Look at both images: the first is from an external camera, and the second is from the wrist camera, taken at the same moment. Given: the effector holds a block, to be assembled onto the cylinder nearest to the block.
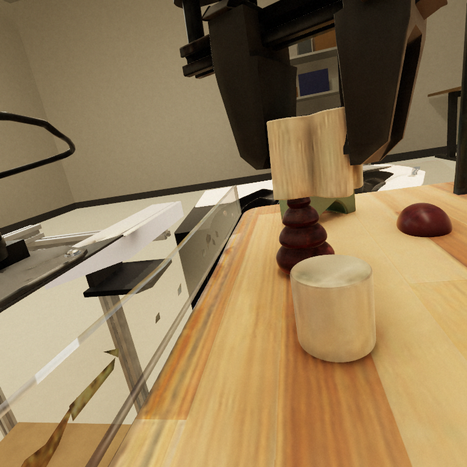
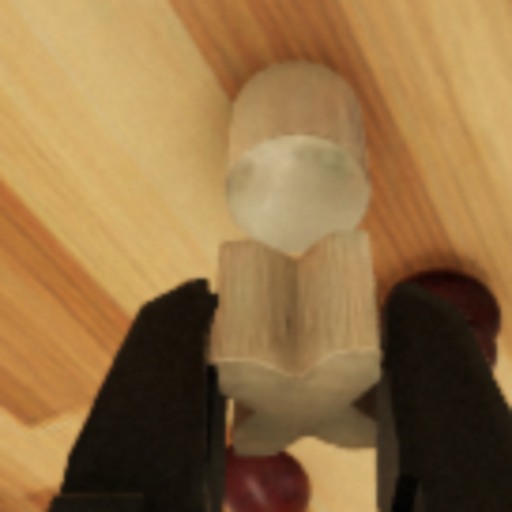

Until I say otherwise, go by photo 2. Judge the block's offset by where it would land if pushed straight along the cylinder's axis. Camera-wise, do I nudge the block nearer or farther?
farther
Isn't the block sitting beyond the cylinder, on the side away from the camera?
No
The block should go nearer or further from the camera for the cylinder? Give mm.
Further, 2 mm.
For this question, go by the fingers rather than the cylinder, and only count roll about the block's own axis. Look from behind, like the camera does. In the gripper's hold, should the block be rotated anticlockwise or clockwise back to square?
It should be rotated clockwise by 7 degrees.
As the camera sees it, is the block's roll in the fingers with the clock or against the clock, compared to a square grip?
against the clock
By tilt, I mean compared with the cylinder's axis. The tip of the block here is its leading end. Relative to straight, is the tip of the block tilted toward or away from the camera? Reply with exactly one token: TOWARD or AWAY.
TOWARD
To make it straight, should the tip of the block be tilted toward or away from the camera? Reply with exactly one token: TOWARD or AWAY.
AWAY
